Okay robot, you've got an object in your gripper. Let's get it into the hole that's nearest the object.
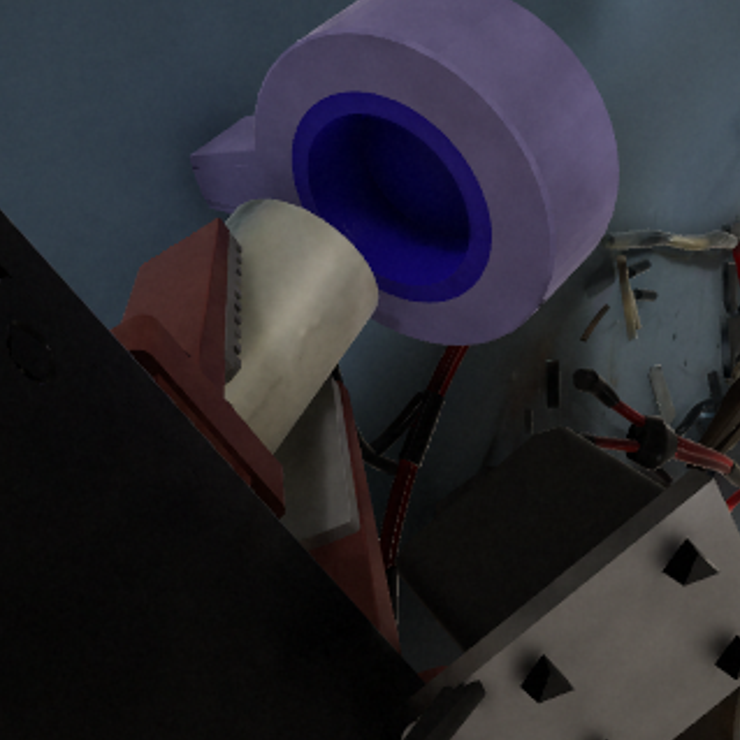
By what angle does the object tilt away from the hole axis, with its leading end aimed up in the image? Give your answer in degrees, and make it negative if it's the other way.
11
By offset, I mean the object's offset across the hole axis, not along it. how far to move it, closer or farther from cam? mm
closer, 20.0 mm
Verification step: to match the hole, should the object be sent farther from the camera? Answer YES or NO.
NO
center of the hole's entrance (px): [382, 204]
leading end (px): [303, 261]
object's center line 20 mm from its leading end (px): [250, 331]
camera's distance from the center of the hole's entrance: 16.0 cm
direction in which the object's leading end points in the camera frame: [0.59, -0.74, 0.32]
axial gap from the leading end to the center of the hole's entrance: 9.1 mm
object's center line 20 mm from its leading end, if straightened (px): [238, 316]
